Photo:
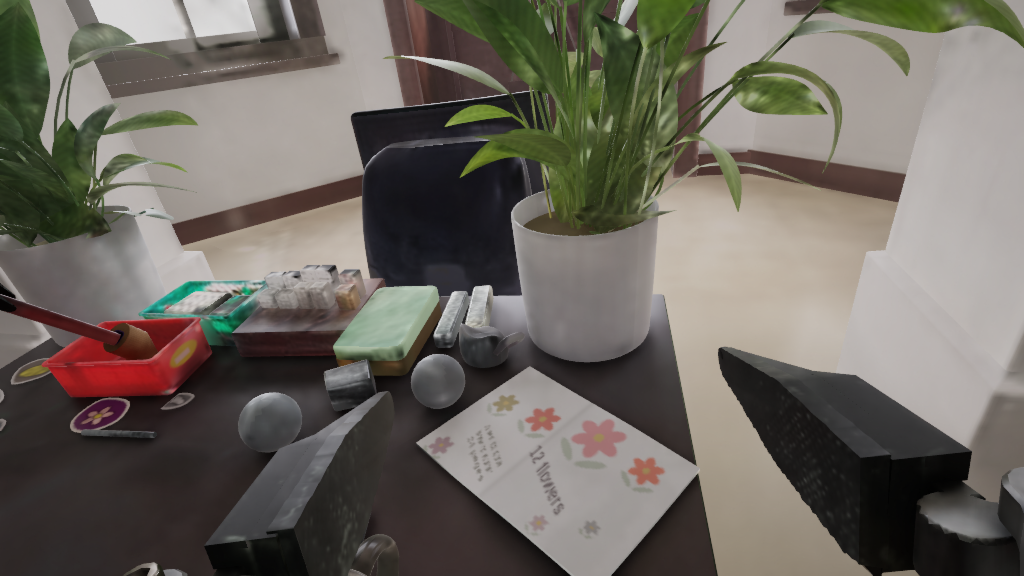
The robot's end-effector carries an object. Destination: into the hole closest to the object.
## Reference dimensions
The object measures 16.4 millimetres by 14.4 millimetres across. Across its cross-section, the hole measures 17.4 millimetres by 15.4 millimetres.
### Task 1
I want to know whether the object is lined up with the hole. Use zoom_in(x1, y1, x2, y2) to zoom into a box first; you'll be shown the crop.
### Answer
zoom_in(60, 290, 160, 390)
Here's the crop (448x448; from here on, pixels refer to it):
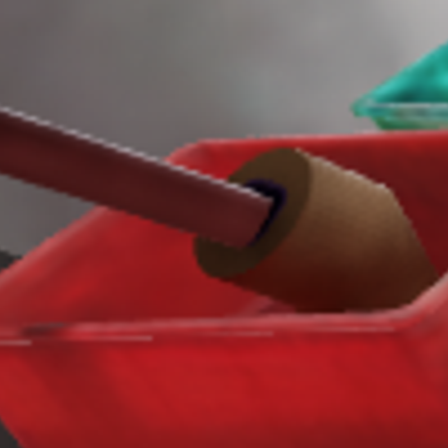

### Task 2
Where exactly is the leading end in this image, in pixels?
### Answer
(246, 219)

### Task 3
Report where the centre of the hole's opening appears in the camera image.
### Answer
(252, 211)

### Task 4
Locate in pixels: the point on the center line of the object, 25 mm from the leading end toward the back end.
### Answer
(146, 187)

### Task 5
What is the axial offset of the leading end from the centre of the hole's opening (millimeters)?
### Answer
3

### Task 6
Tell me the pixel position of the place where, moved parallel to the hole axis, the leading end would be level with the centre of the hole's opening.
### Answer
(256, 223)

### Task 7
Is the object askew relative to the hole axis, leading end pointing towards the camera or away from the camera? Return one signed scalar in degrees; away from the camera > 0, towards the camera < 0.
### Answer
-6

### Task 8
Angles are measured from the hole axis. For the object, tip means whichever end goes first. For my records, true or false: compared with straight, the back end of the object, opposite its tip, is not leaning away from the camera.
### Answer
False

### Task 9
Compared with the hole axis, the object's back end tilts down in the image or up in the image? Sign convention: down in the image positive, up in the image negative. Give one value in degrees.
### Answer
3

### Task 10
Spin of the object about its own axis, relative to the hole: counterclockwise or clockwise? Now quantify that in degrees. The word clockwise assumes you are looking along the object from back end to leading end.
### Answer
Can't tell exactly from this view: somewhere between 8 deg clockwise and 20 deg counterclockwise. A closer look or another angle would help.

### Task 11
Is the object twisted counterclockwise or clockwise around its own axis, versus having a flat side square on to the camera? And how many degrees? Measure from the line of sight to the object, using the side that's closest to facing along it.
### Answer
Unclear from this view: probably between 22 deg clockwise and 6 deg counterclockwise. I'd look again from closer, or from another side.

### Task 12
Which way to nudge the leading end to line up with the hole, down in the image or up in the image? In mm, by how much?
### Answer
2 mm up

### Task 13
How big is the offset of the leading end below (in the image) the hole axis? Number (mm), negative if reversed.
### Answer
2

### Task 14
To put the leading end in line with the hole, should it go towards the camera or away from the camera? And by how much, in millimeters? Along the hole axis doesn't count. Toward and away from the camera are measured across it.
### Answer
4 mm away
